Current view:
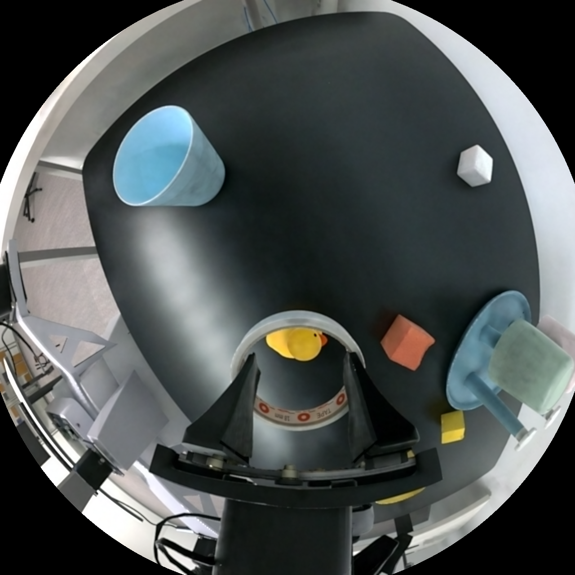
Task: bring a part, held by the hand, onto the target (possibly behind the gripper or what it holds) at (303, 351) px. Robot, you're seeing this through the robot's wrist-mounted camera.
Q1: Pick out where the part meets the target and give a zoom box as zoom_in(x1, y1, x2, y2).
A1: zoom_in(190, 280, 370, 460)
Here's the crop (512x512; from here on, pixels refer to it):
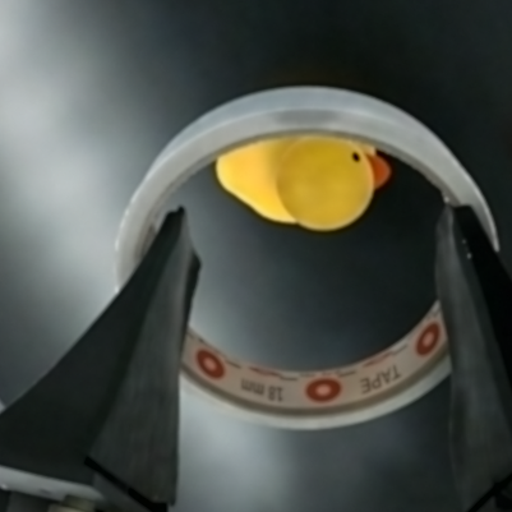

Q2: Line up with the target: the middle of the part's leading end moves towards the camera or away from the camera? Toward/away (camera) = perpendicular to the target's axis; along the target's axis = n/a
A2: towards

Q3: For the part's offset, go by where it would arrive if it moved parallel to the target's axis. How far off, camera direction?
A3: 6 mm too far from the camera.

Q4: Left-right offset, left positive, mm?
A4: 3 mm

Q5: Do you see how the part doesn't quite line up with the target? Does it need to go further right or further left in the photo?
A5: It needs to go further right.

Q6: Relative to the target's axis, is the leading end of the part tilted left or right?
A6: left

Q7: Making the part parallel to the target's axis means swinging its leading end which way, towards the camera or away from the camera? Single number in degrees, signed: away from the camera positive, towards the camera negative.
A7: -5
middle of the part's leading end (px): (305, 257)
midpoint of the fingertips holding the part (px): (312, 235)
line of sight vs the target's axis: 29°
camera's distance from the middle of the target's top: 16.6 cm
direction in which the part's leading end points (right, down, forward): [0.02, -0.12, 0.99]
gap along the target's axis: 17 mm
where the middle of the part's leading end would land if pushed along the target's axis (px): (309, 222)
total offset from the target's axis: 7 mm
